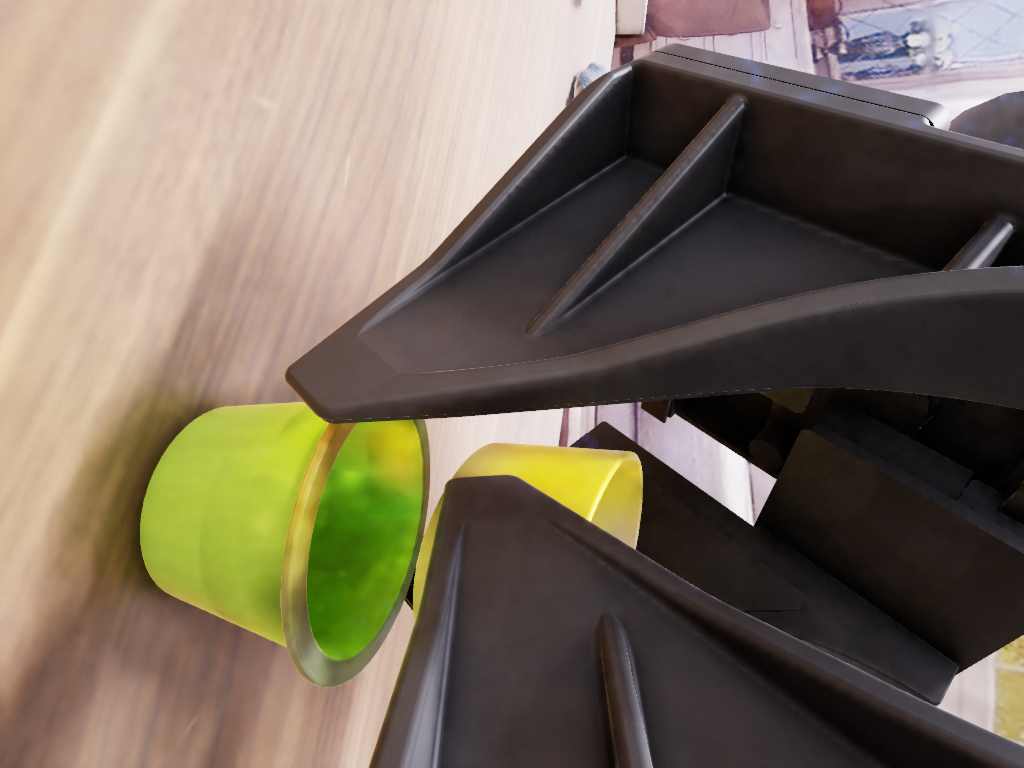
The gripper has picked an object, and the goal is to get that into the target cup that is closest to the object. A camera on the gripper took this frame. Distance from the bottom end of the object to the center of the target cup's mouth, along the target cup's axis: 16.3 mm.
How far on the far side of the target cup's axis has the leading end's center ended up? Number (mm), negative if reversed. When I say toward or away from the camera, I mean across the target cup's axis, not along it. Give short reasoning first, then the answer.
Leading end at (473, 542), target cup at (378, 525)
Gap along the axis ≈ 16.3 mm
Pushed straight in, it lands at (400, 530)
Its miss has a component of 22.7 px to the far side
Scale that way ≈ 1.86 px/mm
Offset = 22.7 / 1.86 = 12.2 mm
Answer: 12.2
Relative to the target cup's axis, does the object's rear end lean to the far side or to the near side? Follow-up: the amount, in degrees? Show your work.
If it were straight, the object would be seen about 76° from end-on
It's seen about 66° from end-on
Its rear end leans 76 - 66 = 10° to the near side, so its leading end points to the far side
Answer: near side, 10°
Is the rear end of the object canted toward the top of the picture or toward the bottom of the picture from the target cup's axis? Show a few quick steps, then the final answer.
Leading end at (473, 542)
10 mm back along its center line: (517, 557)
If it were straight, that would be at (521, 550)
The difference has a component of 7.9 px toward the bottom of the picture
At about 5.18 px/mm, that's 7.9 / 5.18 = 1.5 mm
Its rear end leans asin(1.5 / 10) = 9° that way, so its leading end points toward the top of the picture
Answer: down
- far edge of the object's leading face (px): (509, 551)
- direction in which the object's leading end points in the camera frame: [-0.89, -0.19, 0.42]
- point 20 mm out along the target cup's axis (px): (477, 542)
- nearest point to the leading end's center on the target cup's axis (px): (458, 538)
